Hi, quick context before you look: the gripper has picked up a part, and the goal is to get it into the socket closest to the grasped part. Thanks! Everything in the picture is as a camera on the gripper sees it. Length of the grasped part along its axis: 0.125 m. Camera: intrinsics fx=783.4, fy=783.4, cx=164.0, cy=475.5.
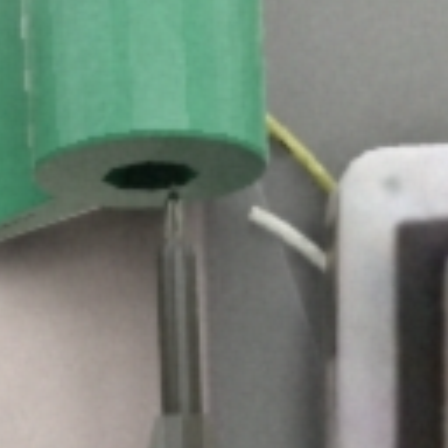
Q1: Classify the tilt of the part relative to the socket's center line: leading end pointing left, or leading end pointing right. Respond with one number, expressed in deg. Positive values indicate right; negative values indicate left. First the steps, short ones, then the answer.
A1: Leading end at (172, 184)
30 mm back along its center line: (182, 414)
If it were straight, that would be at (184, 414)
The difference has a component of 2.3 px left
At about 7.48 px/mm, that's 2.3 / 7.48 = 0.3 mm
Its back end leans asin(0.3 / 30) = 1° that way, so its leading end points right
Final answer: 1

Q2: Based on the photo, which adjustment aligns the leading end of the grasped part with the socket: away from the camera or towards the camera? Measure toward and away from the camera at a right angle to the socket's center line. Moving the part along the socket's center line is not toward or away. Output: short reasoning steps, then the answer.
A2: Leading end at (172, 184), socket at (150, 177)
Gap along the axis ≈ 2.1 mm
Pushed straight in, it lands at (171, 167)
Its miss has a component of 8.0 px towards the camera
Scale that way ≈ 2.33 px/mm
Offset = 8.0 / 2.33 = 3.4 mm
Final answer: away

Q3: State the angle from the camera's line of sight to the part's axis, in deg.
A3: 74°

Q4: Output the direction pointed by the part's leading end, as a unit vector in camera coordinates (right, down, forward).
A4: [-0.04, -1.00, -0.08]

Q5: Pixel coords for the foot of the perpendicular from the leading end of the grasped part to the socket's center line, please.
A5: (151, 193)
